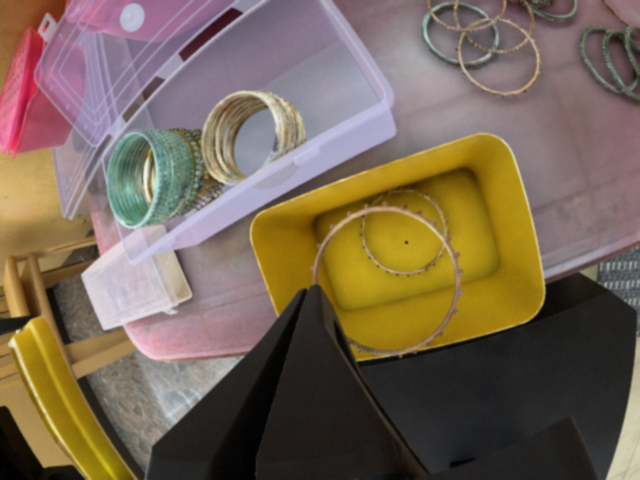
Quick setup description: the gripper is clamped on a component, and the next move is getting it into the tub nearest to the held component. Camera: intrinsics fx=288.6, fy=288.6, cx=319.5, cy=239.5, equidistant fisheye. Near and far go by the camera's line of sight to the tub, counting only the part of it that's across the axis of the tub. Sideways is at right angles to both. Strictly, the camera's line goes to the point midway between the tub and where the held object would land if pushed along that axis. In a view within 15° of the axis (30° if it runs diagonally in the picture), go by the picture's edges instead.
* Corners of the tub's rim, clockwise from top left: x=247, y=220, x=501, y=128, x=544, y=313, x=298, y=364
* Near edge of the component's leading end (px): x=422, y=211
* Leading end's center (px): x=384, y=282
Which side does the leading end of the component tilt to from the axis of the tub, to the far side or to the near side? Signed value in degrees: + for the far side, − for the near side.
6
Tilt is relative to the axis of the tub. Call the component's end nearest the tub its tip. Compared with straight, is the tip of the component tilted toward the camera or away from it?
The tip is tilted 6° away from the camera.
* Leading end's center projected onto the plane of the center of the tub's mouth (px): x=390, y=270
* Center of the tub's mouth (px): x=392, y=266
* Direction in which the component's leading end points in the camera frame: [0.40, -0.01, 0.92]
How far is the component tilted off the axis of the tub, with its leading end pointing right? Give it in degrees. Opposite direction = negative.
5
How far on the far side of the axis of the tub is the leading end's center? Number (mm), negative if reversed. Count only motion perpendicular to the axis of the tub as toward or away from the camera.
1.7
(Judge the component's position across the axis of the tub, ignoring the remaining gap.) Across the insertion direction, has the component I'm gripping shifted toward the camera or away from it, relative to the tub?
It has shifted away from the camera.
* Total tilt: 8°
